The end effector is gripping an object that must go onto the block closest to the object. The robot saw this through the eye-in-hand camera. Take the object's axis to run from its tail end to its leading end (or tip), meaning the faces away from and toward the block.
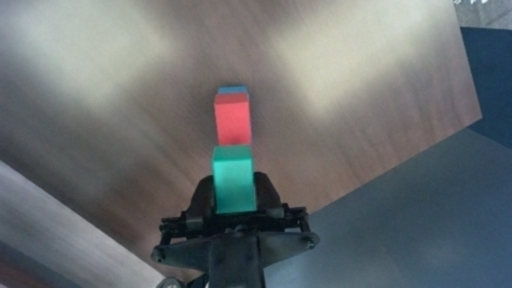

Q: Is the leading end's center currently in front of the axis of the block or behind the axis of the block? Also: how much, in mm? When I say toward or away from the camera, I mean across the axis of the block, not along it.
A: 30.7 mm behind
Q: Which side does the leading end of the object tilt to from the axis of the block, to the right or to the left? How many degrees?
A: 0.4° right
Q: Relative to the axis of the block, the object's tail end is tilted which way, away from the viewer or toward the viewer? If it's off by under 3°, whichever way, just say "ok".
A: Toward
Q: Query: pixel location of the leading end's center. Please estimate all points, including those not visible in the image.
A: [234, 176]
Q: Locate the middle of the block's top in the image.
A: [234, 135]
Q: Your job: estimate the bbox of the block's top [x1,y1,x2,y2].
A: [213, 101, 252, 165]
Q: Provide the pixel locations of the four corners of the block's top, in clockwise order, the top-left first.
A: [213, 103], [249, 101], [252, 163], [220, 165]
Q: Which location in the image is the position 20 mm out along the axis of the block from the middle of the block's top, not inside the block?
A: [234, 146]
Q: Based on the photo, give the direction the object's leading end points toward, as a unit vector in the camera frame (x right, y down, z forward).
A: [-0.08, -0.38, 0.92]
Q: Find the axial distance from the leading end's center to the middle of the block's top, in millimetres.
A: 17.8
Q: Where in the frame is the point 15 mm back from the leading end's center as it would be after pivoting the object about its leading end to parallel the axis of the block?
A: [235, 186]
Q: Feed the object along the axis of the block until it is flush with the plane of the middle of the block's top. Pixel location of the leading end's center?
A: [234, 165]
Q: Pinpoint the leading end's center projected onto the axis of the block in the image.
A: [234, 144]
